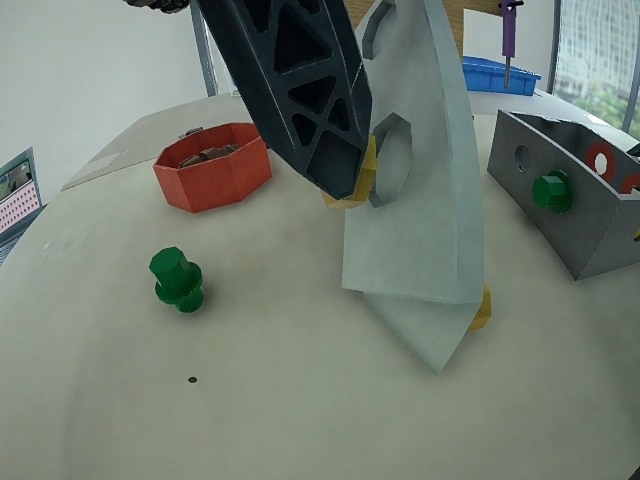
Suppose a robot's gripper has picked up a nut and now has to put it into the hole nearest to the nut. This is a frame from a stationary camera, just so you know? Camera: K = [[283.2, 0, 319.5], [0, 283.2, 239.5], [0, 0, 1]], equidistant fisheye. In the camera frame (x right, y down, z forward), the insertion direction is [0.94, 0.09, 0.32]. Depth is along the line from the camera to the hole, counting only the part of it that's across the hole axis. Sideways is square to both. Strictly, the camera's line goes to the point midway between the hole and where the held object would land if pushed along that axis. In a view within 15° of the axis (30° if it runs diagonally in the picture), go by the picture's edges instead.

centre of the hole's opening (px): (384, 159)
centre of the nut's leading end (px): (358, 167)
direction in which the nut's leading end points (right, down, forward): [0.96, 0.03, 0.27]
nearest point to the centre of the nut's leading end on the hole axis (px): (361, 154)
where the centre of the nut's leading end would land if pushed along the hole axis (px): (381, 172)
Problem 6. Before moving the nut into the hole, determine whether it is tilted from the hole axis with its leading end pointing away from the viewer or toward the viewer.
toward
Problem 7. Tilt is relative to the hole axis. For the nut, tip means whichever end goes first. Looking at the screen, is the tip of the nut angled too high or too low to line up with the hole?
Too high
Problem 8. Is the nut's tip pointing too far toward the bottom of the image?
No
